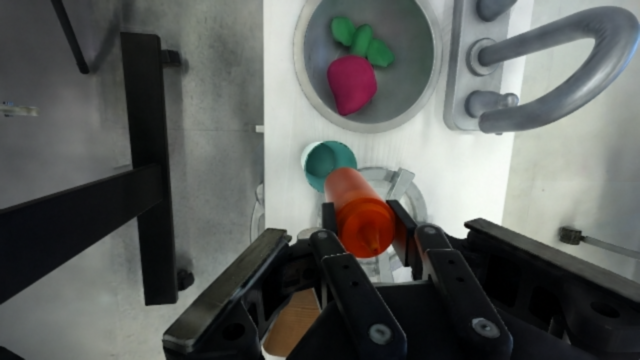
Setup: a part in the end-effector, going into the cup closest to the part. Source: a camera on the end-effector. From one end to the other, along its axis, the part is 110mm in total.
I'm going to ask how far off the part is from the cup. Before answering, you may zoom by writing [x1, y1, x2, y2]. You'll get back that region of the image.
[300, 60, 490, 250]
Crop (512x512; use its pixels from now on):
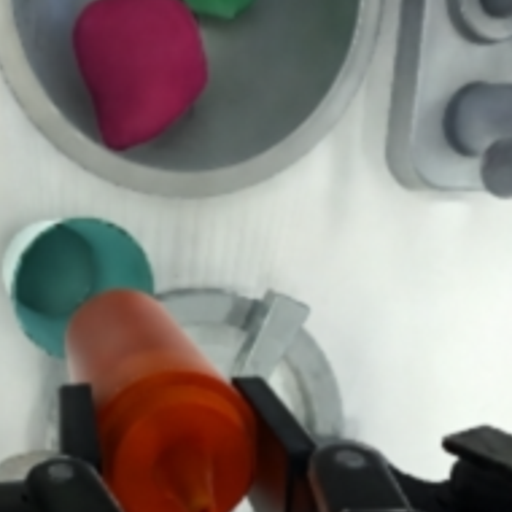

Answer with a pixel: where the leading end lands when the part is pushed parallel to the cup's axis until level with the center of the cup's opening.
(105, 330)

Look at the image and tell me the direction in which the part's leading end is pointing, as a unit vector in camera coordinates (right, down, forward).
[-0.05, -0.24, 0.97]

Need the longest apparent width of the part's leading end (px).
111 px

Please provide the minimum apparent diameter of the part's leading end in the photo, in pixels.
105 px

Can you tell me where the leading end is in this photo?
(119, 341)

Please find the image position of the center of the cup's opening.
(84, 290)

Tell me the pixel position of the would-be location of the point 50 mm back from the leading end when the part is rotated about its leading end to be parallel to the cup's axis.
(171, 383)

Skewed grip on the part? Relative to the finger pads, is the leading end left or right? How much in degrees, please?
left, 0.9°

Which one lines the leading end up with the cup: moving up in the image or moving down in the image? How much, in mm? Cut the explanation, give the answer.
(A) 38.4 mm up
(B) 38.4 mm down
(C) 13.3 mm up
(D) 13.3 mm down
C

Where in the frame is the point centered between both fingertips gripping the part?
(158, 419)

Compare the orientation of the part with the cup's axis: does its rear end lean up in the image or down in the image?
down

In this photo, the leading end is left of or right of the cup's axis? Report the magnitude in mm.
right, 7.2 mm

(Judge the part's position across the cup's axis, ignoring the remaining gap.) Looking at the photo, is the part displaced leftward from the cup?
No

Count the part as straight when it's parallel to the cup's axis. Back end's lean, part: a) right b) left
b

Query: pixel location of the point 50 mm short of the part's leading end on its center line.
(146, 397)

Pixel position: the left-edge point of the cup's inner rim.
(14, 292)
